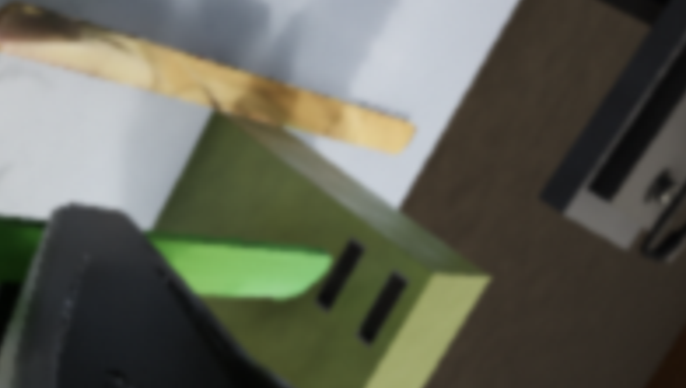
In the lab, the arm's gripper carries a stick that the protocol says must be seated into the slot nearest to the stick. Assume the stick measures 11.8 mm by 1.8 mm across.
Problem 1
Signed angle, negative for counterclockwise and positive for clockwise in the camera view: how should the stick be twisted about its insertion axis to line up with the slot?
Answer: -16.3°
